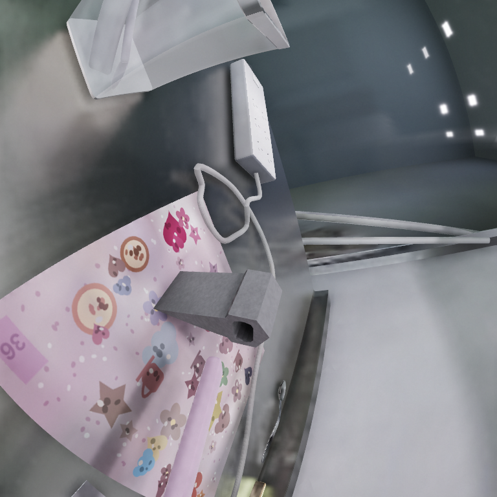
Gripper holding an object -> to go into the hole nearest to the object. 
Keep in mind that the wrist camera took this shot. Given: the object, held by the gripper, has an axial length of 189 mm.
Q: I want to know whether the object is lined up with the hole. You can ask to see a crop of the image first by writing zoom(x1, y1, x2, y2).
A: zoom(140, 260, 360, 480)
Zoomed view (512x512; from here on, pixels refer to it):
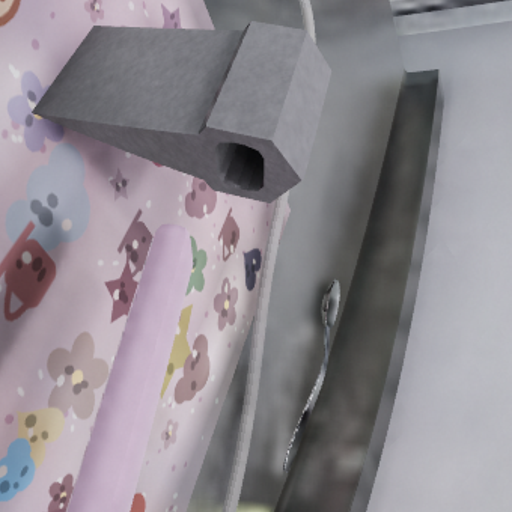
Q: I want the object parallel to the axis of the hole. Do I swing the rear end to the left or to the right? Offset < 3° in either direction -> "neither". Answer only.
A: Left
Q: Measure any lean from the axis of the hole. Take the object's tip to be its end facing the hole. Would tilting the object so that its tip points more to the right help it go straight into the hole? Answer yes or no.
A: yes
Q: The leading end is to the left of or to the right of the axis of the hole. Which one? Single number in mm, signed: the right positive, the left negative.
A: -7.4
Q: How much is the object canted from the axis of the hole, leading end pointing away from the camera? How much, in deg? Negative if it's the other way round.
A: +9
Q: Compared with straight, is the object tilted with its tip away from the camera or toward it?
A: It's tilted with its tip away from the camera.
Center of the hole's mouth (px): x=239, y=167
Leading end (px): x=176, y=239
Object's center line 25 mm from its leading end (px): x=147, y=336
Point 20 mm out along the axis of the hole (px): x=214, y=236
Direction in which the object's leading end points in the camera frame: [0.14, -0.46, 0.88]
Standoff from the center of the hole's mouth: 23.7 mm
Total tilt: 11°
